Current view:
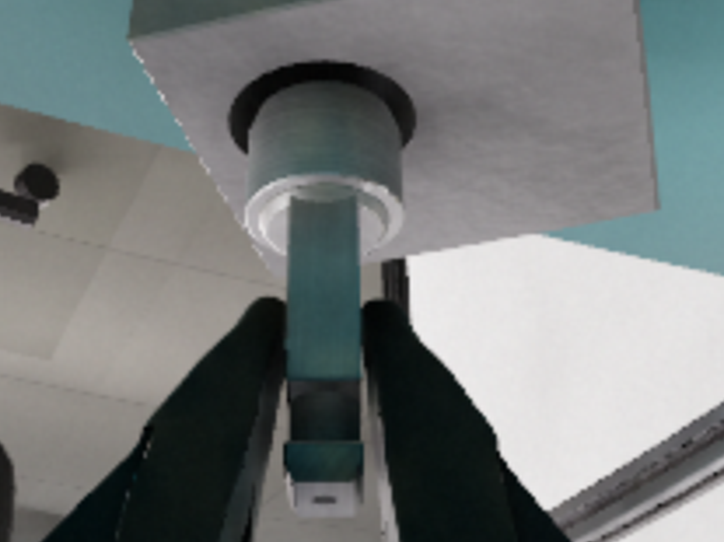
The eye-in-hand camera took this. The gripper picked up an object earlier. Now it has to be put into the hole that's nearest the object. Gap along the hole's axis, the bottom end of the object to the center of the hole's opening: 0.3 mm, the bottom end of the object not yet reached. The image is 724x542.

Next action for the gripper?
It's lined up and straight, so push it straight in.
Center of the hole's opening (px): [322, 123]
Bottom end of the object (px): [324, 123]
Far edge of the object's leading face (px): [325, 165]
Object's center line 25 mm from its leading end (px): [324, 274]
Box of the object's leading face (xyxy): [253, 77, 395, 165]
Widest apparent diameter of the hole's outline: 188 px
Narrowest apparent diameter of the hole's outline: 118 px
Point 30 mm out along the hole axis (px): [325, 306]
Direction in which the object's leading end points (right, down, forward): [-0.01, -0.76, 0.65]
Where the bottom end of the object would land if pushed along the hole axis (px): [324, 122]
